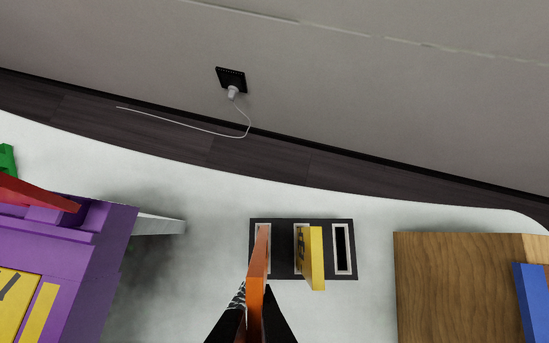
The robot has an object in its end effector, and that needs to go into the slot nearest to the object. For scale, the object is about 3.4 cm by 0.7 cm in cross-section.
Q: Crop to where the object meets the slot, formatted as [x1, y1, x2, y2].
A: [180, 183, 340, 343]
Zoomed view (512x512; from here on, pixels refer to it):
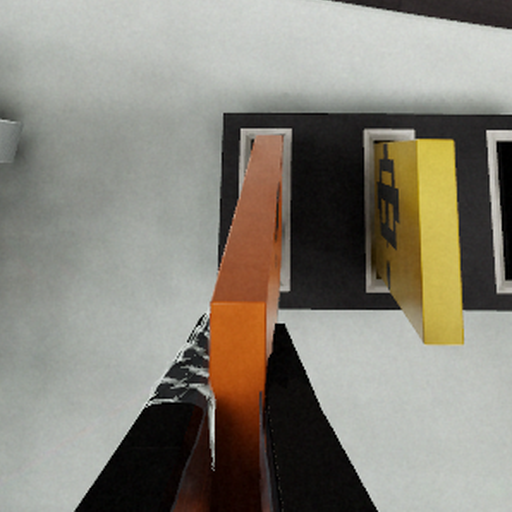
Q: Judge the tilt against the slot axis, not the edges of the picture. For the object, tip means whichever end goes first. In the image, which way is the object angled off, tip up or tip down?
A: Tip up
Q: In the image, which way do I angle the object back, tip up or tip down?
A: Tip down
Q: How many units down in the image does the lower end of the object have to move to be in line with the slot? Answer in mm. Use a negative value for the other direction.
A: 2
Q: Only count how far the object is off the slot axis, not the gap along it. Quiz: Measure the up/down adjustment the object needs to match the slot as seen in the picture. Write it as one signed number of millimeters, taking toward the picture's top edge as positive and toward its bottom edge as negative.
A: -2 mm
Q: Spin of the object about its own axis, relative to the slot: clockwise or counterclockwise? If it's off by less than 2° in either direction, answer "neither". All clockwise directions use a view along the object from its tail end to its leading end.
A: neither
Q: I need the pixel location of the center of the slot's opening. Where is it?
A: (264, 207)
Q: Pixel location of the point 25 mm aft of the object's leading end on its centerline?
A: (263, 237)
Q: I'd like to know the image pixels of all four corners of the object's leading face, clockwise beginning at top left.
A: (255, 134), (283, 134), (281, 268), (253, 268)
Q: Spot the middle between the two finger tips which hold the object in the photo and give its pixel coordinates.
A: (245, 359)
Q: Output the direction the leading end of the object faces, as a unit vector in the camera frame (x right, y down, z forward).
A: [-0.01, 0.03, 1.00]
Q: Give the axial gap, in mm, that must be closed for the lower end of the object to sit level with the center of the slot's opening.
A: Unclear from nearly end-on: probably 7 to 27 mm. A look from the side would settle it.
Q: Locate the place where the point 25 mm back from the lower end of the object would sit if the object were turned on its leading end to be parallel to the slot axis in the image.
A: (263, 209)
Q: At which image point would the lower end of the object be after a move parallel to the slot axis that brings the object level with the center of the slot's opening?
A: (269, 198)
